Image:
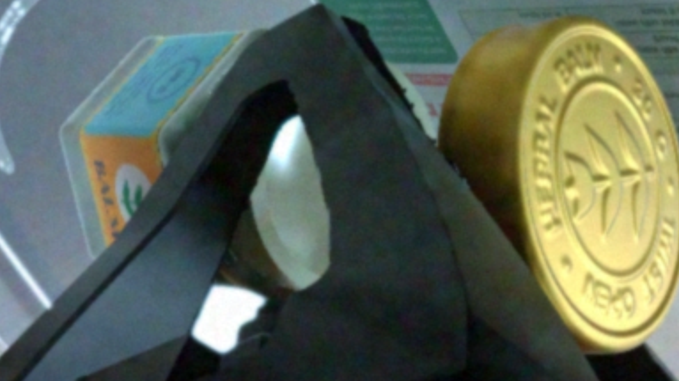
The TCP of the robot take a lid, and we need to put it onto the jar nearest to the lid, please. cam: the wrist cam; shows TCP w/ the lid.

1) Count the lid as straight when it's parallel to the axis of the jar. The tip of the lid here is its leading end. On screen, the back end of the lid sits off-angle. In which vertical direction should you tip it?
Down
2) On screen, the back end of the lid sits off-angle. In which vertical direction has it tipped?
Up
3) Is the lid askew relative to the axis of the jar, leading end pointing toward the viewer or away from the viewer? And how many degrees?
Toward, 6.5°
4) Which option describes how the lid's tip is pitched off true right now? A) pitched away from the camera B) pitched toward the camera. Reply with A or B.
B
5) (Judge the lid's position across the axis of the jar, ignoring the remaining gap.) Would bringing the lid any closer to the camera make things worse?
Yes
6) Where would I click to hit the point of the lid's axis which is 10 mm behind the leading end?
(609, 179)
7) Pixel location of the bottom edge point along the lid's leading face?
(551, 359)
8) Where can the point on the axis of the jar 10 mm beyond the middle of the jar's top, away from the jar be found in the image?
(399, 177)
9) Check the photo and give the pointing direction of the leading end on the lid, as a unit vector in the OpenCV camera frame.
[-0.78, 0.16, 0.60]
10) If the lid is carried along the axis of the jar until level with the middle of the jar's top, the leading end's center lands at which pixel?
(347, 174)
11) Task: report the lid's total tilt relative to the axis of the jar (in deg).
12.0°
